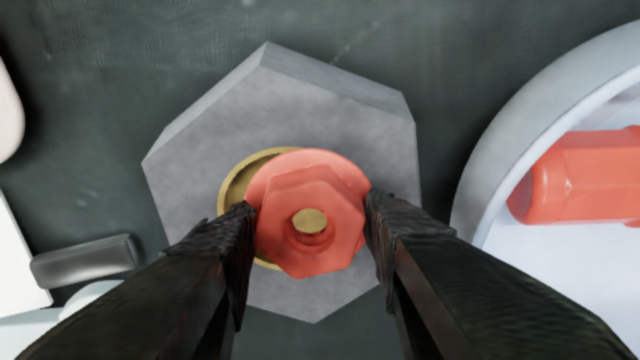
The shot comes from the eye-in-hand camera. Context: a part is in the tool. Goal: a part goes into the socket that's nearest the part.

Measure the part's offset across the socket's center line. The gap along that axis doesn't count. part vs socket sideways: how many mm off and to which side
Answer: 5 mm, right
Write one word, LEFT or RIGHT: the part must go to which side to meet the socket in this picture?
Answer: LEFT
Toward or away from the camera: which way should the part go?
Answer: Away from the camera
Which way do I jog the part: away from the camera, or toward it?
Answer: away
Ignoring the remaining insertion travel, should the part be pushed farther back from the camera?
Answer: Yes.
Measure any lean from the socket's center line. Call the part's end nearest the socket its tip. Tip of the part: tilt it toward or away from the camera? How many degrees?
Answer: Toward, 7°
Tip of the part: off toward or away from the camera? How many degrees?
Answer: Away, 7°
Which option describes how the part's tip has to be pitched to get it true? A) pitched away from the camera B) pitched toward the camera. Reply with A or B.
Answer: B
